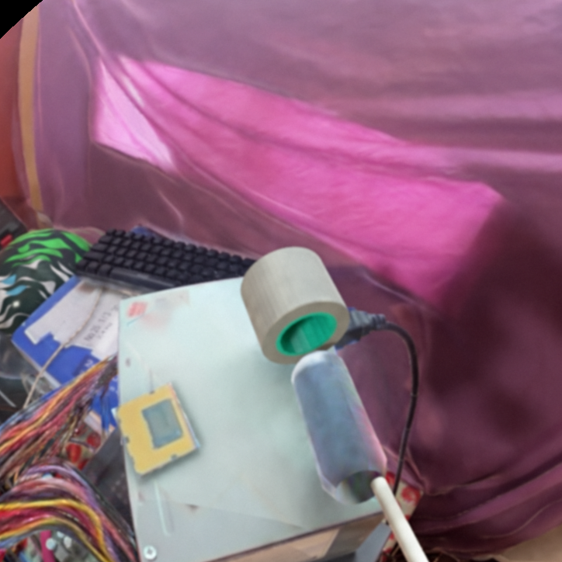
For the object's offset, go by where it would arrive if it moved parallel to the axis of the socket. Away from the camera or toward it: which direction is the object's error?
Away from the camera.
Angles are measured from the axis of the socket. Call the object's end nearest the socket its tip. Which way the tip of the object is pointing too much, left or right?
It points too much to the right.
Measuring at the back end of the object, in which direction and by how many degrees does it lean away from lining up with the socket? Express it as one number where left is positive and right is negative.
+2°
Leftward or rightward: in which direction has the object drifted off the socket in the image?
Leftward
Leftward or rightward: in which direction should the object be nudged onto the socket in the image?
Rightward
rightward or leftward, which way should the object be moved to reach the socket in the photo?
rightward
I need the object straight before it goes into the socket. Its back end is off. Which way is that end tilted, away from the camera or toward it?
Toward the camera.
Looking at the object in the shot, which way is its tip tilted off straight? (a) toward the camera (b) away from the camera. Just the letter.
b
